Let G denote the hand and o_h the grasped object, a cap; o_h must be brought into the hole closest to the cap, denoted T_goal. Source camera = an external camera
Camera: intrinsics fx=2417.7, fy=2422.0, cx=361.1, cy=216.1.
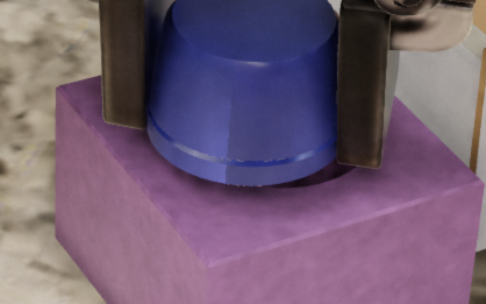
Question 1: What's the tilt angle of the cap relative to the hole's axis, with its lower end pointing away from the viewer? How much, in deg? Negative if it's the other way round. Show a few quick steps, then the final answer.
Lower end at (247, 130)
20 mm back along its center line: (253, 24)
If it were straight, that would be at (253, 24)
The difference has a component of 0.7 px toward the viewer
At about 3.54 px/mm, that's 0.7 / 3.54 = 0.2 mm
Its rear end leans asin(0.2 / 20) = 1° that way, so its lower end points away from the viewer
So: 1

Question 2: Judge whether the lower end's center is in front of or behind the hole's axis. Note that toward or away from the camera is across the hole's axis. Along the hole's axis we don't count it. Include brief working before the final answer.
Lower end at (247, 130), hole at (274, 129)
Gap along the axis ≈ 7.6 mm
Pushed straight in, it lands at (244, 169)
Its miss has a component of 42.5 px toward the viewer
Scale that way ≈ 3.6 px/mm
Offset = 42.5 / 3.6 = 11.8 mm
So: In front

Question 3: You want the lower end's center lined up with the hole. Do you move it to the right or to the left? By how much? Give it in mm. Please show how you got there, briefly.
Lower end at (247, 130), hole at (274, 129)
Gap along the axis ≈ 7.6 mm
Pushed straight in, it lands at (244, 169)
Its miss has a component of 27.1 px to the left
Scale that way ≈ 6.18 px/mm
Offset = 27.1 / 6.18 = 4.4 mm
So: 4.4 mm right
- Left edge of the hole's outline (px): (174, 122)
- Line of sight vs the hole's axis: 55°
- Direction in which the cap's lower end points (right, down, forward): [-0.07, 0.79, 0.61]
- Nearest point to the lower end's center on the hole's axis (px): (277, 90)
